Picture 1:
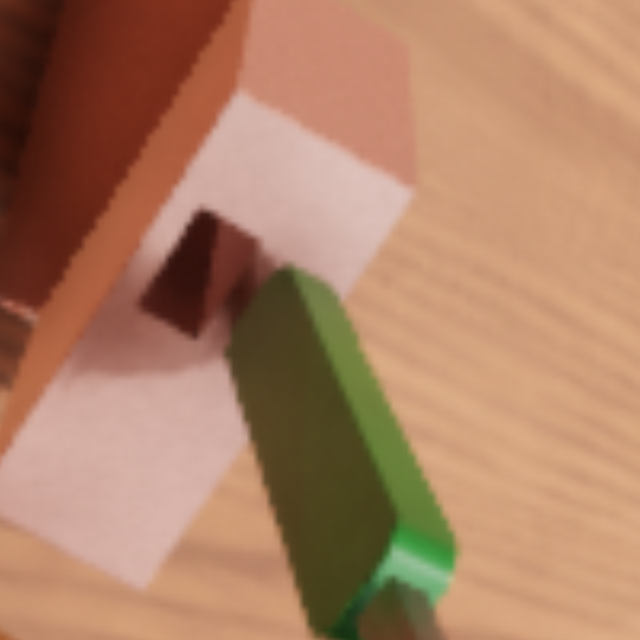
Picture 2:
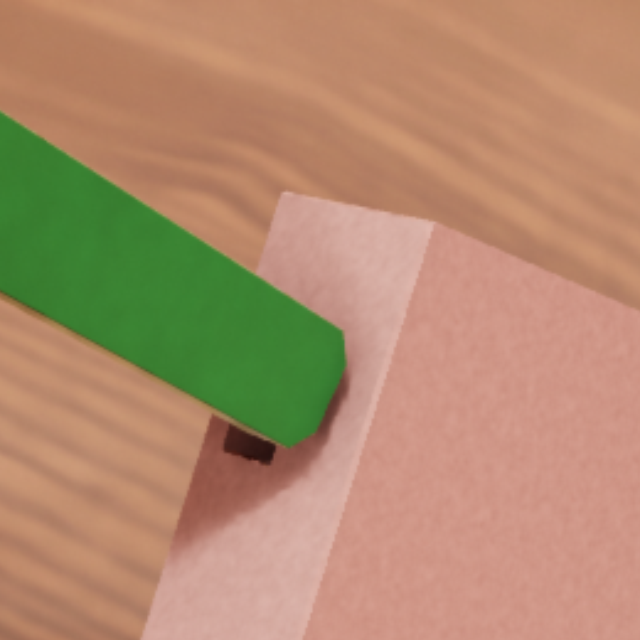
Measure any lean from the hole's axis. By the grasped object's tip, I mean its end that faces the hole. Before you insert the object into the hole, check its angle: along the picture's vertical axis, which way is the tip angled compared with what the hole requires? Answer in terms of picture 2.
Down

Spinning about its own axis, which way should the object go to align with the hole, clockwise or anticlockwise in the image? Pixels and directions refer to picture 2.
It should go anticlockwise.

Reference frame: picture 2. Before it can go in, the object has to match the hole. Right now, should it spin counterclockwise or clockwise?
counterclockwise

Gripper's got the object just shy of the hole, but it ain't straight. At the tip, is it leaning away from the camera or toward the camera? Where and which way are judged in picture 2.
Away

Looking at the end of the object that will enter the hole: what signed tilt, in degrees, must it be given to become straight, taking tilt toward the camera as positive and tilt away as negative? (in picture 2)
7°

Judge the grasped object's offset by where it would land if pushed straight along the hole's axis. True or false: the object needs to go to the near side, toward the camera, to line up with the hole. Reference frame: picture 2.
False
